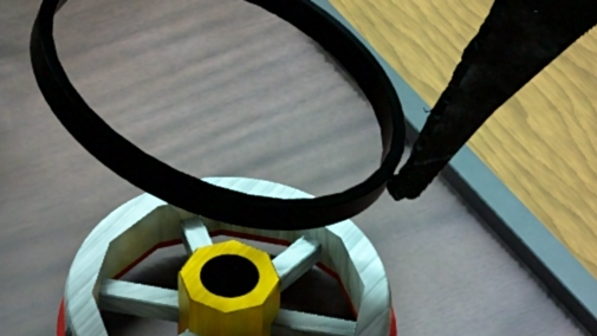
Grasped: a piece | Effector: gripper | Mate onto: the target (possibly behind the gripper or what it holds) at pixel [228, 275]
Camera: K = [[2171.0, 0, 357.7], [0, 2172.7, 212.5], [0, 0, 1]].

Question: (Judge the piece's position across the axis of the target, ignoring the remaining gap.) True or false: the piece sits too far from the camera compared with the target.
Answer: True

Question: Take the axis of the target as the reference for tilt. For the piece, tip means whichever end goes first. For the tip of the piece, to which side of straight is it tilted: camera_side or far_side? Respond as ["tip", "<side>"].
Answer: ["tip", "camera_side"]

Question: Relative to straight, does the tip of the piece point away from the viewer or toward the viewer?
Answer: toward

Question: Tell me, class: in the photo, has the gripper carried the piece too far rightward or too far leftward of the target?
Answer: It has carried it too far leftward.

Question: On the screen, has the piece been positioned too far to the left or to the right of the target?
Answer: It has been positioned too far to the left.

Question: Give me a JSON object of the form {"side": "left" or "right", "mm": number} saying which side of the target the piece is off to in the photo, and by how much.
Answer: {"side": "left", "mm": 3.6}

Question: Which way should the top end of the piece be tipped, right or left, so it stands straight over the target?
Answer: It should be tipped left.

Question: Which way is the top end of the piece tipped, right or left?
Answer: It's tipped right.

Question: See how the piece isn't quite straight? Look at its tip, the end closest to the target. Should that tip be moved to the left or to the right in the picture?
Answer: Right
